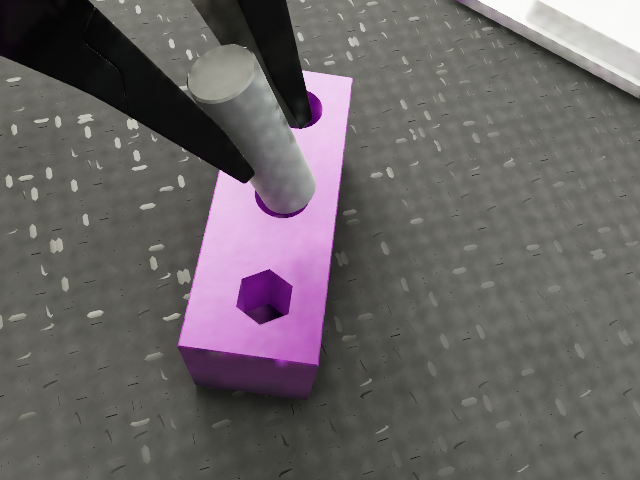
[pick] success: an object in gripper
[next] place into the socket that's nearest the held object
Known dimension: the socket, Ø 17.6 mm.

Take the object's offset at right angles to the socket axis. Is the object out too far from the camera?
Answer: No
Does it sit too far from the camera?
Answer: No.
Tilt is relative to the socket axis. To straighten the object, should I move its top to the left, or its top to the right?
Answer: Top to the right
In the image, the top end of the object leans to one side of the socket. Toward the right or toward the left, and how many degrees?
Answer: Toward the left, 19°
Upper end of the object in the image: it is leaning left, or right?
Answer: left
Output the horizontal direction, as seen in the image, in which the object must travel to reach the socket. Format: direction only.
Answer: left
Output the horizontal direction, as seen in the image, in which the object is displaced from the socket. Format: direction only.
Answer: right
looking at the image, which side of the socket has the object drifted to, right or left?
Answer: right
